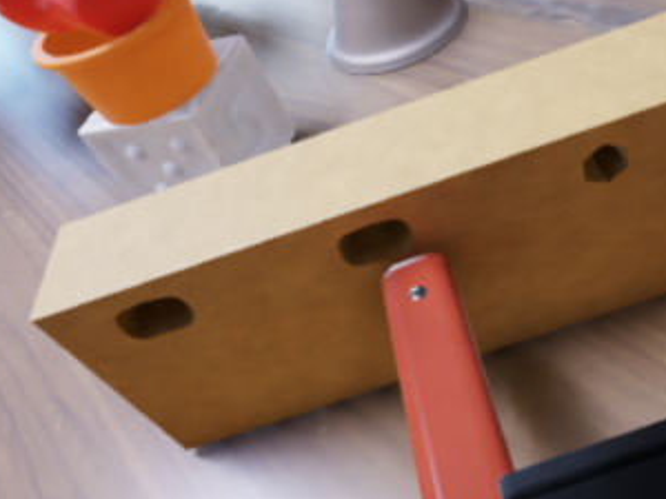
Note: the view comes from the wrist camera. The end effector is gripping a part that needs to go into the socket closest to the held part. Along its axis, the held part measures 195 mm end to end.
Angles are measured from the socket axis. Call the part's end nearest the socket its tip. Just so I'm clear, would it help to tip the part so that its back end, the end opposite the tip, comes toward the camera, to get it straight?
No
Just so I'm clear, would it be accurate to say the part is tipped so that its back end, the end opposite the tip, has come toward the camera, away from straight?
Yes
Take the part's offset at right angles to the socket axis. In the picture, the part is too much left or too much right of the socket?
Too much right
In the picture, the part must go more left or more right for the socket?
More left
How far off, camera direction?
8.5 mm too far from the camera.
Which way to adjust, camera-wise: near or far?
Near.
